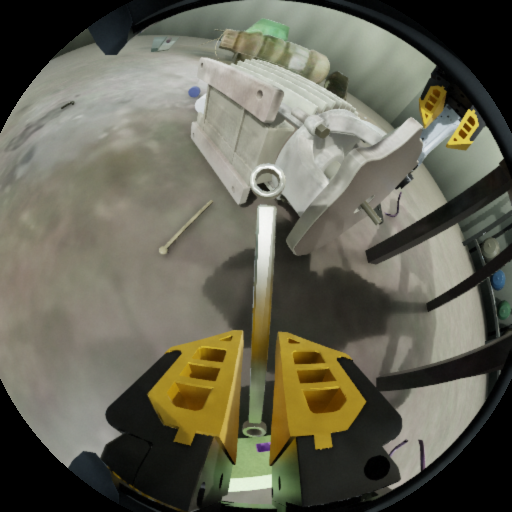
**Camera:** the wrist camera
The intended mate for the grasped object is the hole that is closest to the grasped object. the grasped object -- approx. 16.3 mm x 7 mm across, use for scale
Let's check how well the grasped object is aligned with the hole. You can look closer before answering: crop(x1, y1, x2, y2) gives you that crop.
crop(210, 370, 310, 470)
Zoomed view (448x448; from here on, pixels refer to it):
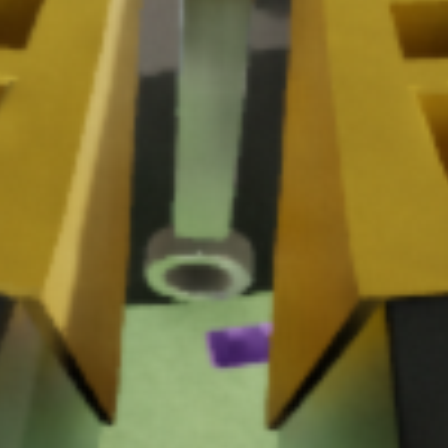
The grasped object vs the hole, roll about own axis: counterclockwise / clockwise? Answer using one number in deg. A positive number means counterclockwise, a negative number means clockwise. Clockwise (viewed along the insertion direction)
-12
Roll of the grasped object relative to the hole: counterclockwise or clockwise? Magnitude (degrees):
12° clockwise
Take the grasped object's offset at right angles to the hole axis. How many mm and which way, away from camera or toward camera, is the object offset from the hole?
4.3 mm away from the camera.
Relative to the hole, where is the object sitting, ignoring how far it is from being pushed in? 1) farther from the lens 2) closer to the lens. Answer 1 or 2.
1
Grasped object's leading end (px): [197, 287]
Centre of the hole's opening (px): [263, 343]
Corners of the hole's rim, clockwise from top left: [207, 331], [308, 317], [320, 352], [216, 368]
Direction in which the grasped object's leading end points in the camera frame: [-0.04, 0.99, 0.13]
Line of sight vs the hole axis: 27°
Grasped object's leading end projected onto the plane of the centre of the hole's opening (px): [194, 315]
